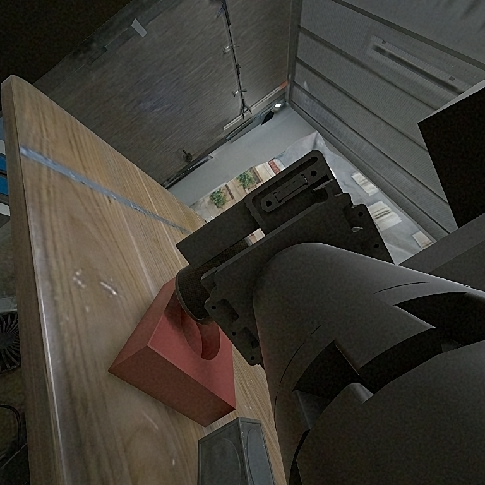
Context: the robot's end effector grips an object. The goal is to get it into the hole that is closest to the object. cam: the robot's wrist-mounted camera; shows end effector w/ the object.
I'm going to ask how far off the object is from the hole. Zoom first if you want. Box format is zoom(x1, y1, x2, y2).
zoom(50, 200, 260, 410)
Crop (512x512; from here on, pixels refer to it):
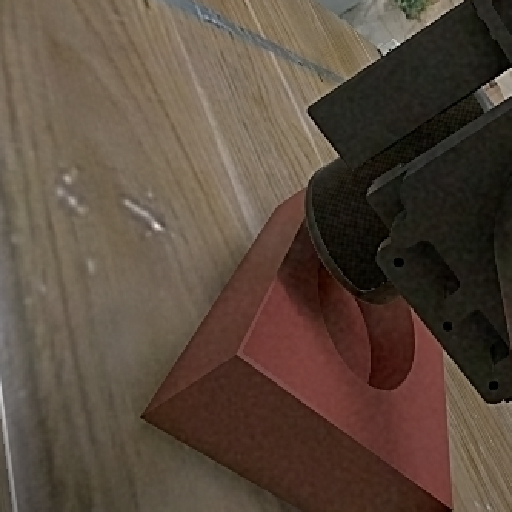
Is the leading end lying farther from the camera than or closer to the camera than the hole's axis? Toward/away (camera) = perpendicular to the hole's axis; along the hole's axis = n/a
closer
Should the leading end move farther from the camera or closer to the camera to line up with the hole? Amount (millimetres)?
18 mm farther
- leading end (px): (355, 233)
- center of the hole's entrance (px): (371, 304)
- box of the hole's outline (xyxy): [318, 236, 415, 390]
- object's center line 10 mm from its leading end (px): (370, 223)
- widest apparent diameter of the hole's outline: 161 px
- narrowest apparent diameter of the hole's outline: 85 px
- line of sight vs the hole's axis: 59°
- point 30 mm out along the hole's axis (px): (414, 276)
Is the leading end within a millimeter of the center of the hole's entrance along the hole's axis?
no
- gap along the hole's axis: 20 mm
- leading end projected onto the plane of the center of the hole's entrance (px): (325, 253)
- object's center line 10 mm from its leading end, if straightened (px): (369, 223)
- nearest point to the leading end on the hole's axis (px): (400, 285)
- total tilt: 1°
